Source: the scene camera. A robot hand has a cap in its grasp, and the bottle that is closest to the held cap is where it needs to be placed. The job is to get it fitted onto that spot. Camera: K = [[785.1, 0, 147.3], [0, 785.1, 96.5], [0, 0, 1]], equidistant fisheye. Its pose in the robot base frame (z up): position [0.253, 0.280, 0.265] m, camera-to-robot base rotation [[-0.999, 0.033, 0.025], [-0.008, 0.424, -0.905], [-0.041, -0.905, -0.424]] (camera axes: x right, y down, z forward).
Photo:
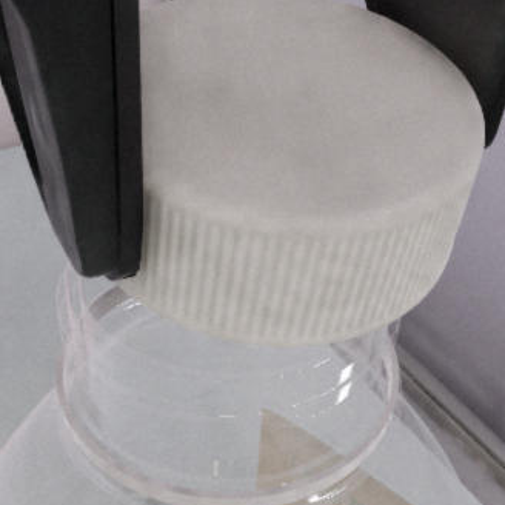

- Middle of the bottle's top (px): (230, 262)
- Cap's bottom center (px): (268, 196)
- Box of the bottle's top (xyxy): [65, 177, 396, 381]
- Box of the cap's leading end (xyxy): [77, 89, 451, 348]
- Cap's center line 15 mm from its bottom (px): (284, 86)
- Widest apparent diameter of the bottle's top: 331 px
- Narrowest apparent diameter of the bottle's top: 203 px
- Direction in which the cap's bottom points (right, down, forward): [-0.02, 0.82, 0.57]
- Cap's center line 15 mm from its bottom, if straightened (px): (272, 74)
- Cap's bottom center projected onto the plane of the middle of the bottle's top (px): (266, 239)
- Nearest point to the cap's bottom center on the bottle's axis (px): (231, 218)

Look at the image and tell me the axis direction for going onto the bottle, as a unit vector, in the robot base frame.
[0.00, 0.00, -1.00]

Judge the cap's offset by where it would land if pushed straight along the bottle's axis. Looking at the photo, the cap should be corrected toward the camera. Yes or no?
Yes

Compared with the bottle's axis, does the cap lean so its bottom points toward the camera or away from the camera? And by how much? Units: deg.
Away, 9 degrees

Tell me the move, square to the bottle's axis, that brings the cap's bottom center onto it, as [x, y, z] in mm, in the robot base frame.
[4.5, 4.1, 0.0]

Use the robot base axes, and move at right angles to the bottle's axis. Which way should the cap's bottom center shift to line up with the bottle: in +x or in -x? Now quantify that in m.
+x, 0.005 m

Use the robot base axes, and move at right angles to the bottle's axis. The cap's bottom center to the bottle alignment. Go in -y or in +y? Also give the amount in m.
+y, 0.004 m

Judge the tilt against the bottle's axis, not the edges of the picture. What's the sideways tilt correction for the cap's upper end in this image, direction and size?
Left, 5°
